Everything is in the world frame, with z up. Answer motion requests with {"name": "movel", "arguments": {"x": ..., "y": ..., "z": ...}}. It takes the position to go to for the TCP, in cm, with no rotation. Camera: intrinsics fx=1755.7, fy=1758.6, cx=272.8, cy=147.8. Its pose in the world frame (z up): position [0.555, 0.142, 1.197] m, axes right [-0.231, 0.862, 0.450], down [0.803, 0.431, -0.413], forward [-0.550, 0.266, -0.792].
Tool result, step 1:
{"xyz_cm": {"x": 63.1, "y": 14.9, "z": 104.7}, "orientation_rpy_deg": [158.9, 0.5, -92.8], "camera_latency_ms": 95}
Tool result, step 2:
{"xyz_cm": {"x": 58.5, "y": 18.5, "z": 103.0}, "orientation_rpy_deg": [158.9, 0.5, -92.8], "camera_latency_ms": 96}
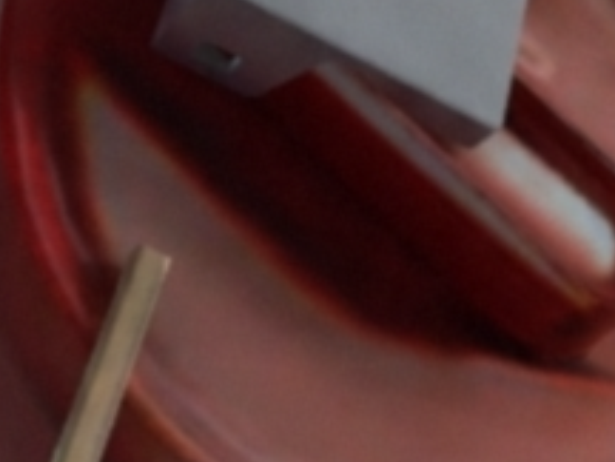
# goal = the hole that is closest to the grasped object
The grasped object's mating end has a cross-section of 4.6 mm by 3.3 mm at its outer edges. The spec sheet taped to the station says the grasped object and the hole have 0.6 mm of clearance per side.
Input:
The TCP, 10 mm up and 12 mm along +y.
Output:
{"name": "movel", "arguments": {"x": 58.5, "y": 19.7, "z": 104.0}}

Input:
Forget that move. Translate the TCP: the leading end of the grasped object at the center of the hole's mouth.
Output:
{"name": "movel", "arguments": {"x": 55.5, "y": 18.5, "z": 103.2}}

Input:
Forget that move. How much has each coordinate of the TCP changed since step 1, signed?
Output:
{"x": -4.6, "y": 3.6, "z": -1.7}

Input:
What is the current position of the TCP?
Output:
{"x": 58.5, "y": 18.5, "z": 103.0}
